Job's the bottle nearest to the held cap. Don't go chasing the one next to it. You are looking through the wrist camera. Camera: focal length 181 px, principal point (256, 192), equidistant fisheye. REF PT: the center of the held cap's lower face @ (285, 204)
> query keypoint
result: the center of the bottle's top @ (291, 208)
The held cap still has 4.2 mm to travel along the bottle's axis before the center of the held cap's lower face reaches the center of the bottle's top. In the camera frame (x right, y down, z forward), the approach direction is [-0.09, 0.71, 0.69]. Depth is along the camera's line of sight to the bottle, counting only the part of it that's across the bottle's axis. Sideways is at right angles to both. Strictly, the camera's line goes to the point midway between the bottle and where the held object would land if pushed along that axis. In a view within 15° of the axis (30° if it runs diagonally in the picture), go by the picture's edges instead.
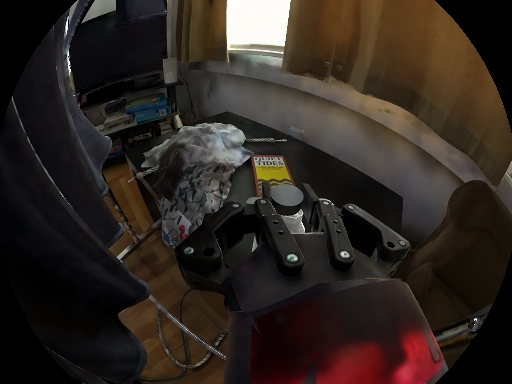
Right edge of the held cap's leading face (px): (300, 208)
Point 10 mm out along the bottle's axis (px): (294, 201)
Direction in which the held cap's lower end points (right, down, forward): [-0.03, 0.77, 0.64]
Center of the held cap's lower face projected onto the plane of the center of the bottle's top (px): (284, 207)
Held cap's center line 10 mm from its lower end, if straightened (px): (287, 196)

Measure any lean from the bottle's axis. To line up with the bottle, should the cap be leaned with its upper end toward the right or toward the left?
Its upper end should be leaned toward the right.

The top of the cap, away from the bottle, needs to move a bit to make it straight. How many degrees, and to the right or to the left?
4.8° to the right
